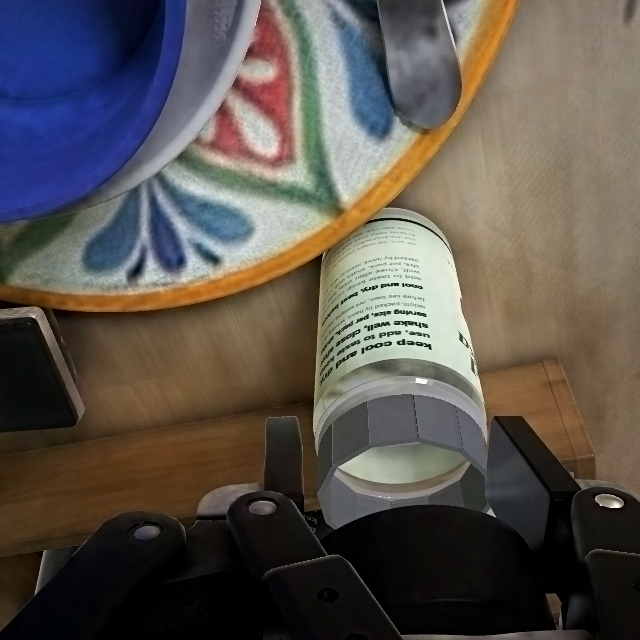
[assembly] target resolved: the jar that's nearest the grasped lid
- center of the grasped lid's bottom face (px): (411, 585)
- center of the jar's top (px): (405, 499)
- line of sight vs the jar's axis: 51°
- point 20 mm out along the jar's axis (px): (412, 571)
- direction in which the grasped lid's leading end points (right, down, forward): [-0.06, -0.58, 0.81]
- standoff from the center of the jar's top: 32 mm
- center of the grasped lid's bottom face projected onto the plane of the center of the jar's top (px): (400, 464)
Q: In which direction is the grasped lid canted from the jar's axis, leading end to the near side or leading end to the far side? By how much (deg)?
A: 1° to the far side
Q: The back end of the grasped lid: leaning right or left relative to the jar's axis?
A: right
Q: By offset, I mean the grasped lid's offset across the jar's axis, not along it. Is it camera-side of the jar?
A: Yes.
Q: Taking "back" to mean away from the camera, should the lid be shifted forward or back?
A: back
